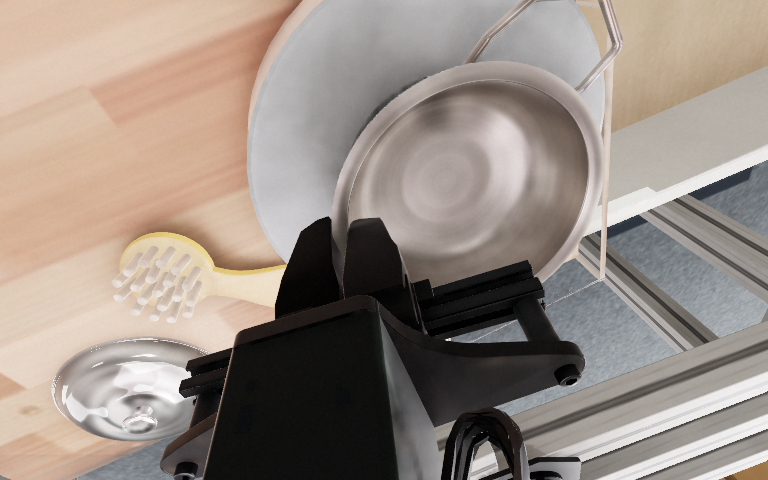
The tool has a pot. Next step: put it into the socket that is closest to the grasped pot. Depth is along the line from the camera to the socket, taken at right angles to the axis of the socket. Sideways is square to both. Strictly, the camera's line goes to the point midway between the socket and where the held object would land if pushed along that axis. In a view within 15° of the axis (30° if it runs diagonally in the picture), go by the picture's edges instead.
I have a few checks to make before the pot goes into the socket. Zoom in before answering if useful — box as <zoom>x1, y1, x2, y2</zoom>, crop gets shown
<zoom>290, 0, 660, 370</zoom>
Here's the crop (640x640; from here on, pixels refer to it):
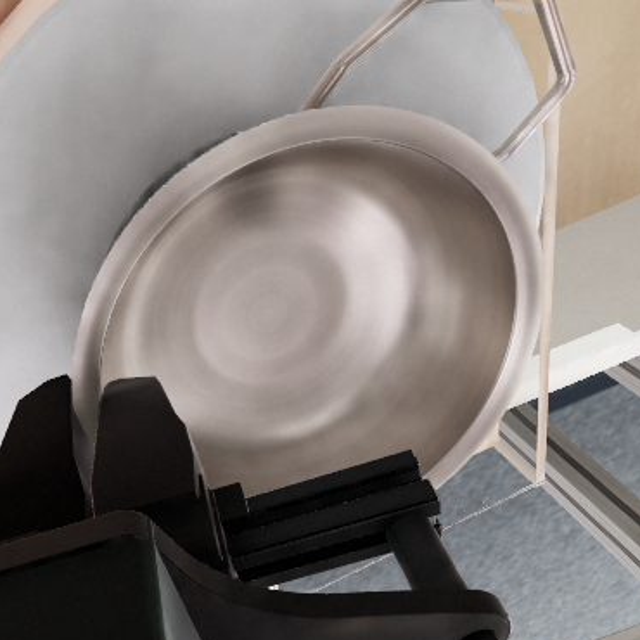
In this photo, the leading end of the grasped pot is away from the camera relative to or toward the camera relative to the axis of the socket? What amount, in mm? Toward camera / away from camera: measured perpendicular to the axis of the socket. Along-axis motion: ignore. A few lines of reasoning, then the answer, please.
Leading end at (267, 313), socket at (259, 299)
Gap along the axis ≈ 6.0 mm
Pushed straight in, it lands at (257, 302)
Its miss has a component of 1.3 px away from the camera
Scale that way ≈ 3.5 px/mm
Offset = 1.3 / 3.5 = 0.4 mm
Answer: 0.4 mm away
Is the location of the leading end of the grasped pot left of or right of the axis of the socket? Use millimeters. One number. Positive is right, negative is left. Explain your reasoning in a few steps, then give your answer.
Leading end at (267, 313), socket at (259, 299)
Gap along the axis ≈ 6.0 mm
Pushed straight in, it lands at (257, 302)
Its miss has a component of 2.5 px left
Scale that way ≈ 4.32 px/mm
Offset = 2.5 / 4.32 = 0.6 mm
Answer: -0.6
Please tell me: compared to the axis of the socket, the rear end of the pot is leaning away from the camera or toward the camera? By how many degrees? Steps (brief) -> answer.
If it were straight, the pot would be seen about 35° from end-on
It's seen about 31° from end-on
Its rear end leans 35 - 31 = 4° toward the camera, so its leading end points away from the camera
Answer: 4° toward
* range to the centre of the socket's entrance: 16.7 cm
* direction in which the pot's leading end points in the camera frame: [-0.21, -0.51, 0.84]
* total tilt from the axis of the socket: 5°
